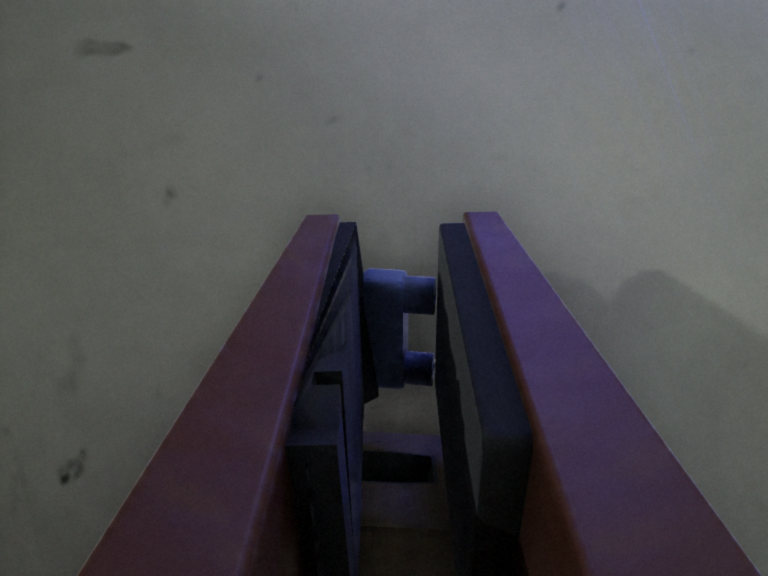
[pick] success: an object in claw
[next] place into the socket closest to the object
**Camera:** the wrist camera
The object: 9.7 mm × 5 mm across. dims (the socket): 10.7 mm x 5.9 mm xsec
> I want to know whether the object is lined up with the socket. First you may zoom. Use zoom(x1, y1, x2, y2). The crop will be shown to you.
zoom(200, 210, 510, 520)
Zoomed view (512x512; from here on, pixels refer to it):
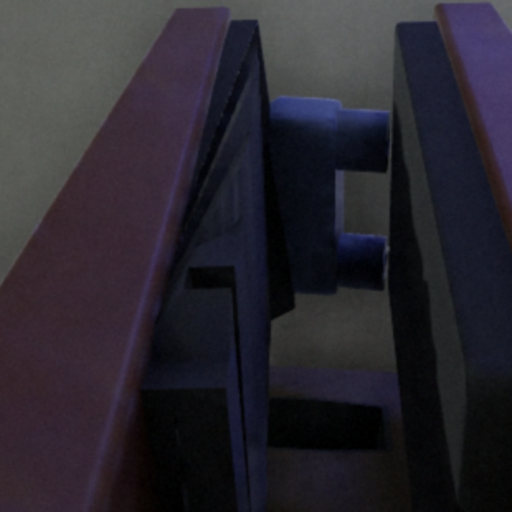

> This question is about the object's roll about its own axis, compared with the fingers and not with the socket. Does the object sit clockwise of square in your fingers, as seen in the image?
Yes

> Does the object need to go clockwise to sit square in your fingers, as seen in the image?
No
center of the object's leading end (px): (330, 284)
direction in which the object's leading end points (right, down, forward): [0.03, 0.84, 0.54]
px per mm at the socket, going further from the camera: 8.2
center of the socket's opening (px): (322, 424)
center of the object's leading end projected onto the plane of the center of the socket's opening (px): (321, 367)

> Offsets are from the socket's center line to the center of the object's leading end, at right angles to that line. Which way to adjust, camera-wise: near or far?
Near.
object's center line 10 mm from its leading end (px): (327, 194)
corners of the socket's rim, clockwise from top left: (260, 397), (381, 404), (388, 453), (257, 446)

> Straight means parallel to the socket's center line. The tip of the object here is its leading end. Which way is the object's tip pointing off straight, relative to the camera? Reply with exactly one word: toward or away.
away

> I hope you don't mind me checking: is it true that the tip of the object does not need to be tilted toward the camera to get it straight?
No
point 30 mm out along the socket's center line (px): (359, 88)
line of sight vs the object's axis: 46°

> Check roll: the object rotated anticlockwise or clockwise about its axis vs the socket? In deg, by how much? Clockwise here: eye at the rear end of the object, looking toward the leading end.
10° clockwise

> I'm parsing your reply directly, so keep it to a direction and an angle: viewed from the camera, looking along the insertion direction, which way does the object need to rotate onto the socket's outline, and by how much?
counterclockwise 10°
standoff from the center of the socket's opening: 9.0 mm

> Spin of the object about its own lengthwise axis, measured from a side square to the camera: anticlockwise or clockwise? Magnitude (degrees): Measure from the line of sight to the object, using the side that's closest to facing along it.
9° clockwise

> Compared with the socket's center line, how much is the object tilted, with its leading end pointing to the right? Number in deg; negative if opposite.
5

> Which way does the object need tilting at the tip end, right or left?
Left
